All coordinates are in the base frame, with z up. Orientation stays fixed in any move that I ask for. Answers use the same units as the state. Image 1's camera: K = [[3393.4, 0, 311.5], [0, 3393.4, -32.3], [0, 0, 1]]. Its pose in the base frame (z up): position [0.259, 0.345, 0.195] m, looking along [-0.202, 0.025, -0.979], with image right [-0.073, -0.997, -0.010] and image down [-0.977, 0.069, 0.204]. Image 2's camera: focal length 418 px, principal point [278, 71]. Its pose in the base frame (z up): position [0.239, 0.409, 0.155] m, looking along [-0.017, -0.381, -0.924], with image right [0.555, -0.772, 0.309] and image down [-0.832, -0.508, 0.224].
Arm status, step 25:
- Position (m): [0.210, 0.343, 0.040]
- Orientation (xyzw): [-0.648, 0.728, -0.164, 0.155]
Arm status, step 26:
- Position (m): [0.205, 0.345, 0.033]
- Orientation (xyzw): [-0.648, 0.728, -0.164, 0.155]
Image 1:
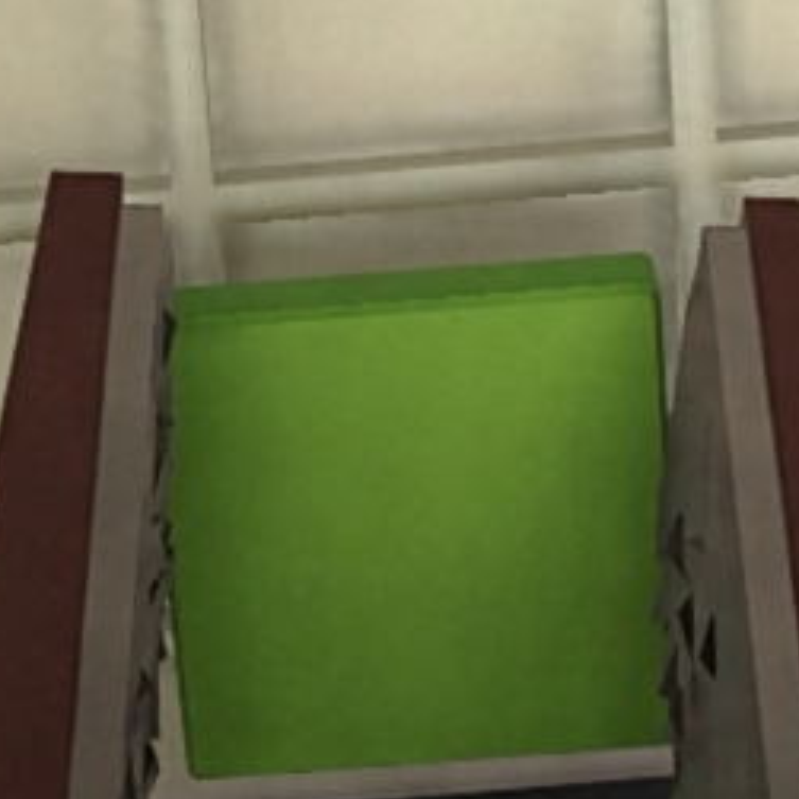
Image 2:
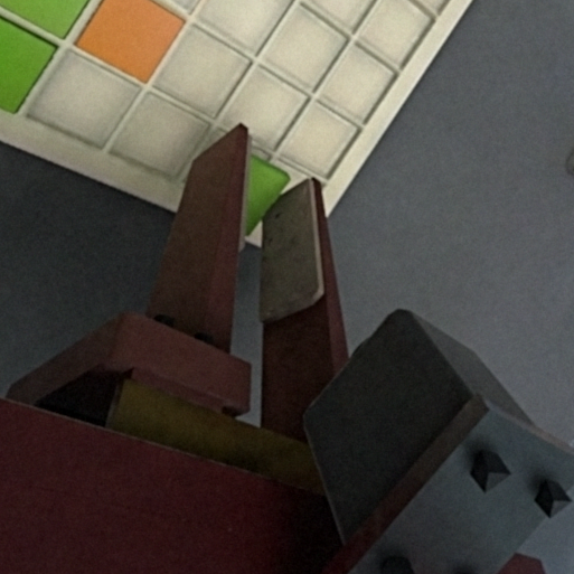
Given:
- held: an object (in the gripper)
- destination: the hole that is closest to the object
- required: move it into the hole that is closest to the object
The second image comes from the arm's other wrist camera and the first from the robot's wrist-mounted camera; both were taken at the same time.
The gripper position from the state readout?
[0.205, 0.345, 0.033]

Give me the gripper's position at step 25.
[0.210, 0.343, 0.040]

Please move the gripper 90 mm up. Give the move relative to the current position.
[0.000, 0.000, 0.090]

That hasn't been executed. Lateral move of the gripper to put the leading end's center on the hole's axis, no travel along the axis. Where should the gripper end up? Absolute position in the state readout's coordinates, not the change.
[0.202, 0.342, 0.033]
